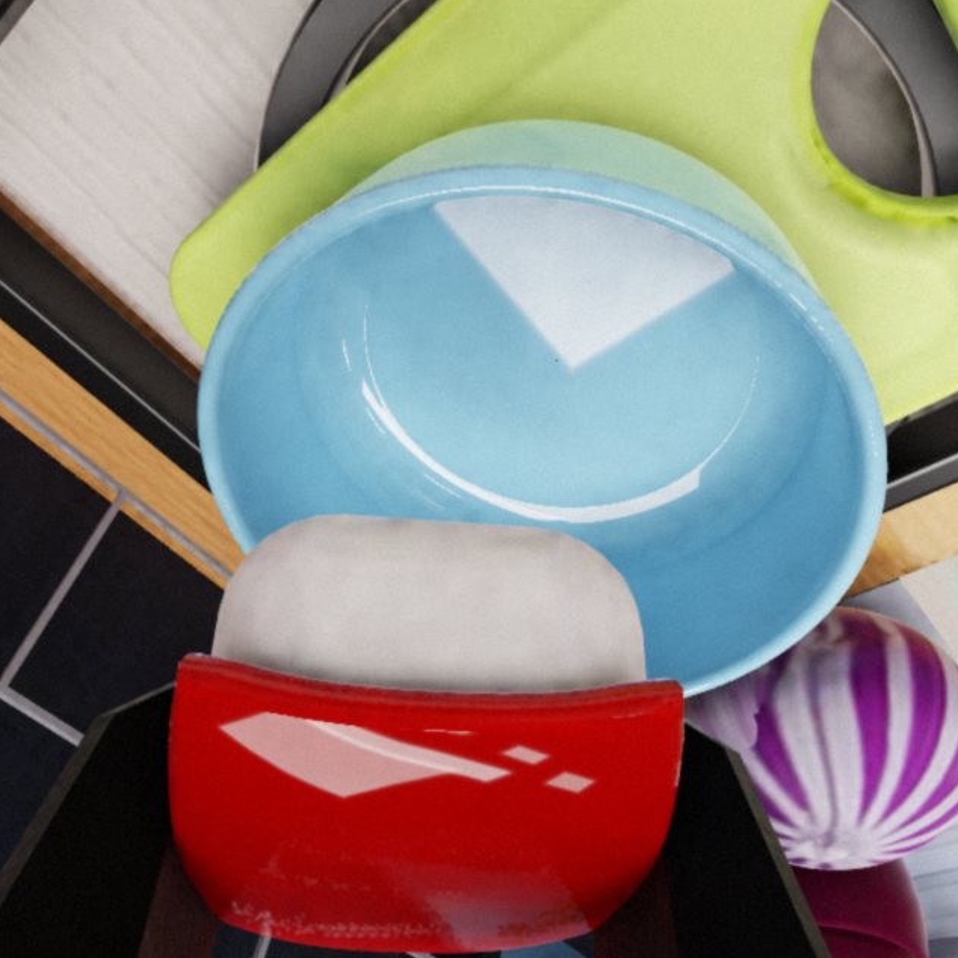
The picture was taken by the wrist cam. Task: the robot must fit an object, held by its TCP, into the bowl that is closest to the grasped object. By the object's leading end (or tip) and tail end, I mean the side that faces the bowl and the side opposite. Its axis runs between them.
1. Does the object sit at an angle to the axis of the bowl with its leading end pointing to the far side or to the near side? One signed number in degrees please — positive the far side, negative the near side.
-14
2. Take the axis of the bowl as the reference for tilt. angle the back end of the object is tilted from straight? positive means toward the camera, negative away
-14°
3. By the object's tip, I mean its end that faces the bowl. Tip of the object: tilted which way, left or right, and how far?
10° to the left
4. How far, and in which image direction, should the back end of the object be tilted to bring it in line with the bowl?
10° to the left
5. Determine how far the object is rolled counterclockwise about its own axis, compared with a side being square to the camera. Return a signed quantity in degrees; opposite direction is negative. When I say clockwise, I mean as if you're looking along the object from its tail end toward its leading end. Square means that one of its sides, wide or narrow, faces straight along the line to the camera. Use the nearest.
-1
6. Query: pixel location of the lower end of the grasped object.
[427, 634]
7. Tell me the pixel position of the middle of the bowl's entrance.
[528, 506]
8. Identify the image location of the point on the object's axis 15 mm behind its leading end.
[420, 783]
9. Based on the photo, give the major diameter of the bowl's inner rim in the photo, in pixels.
655
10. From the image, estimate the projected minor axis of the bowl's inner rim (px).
497
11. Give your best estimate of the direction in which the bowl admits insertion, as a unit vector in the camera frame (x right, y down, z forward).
[0.14, -0.69, 0.71]
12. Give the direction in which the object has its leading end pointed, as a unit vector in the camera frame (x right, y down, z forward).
[0.01, -0.86, 0.50]
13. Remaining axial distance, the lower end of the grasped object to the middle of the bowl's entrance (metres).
0.021 m
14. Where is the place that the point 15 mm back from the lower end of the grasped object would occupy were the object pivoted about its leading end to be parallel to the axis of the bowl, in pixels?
[393, 761]
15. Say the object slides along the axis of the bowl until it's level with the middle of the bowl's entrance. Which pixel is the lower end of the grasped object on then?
[465, 494]
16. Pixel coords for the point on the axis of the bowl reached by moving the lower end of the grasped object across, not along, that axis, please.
[500, 648]
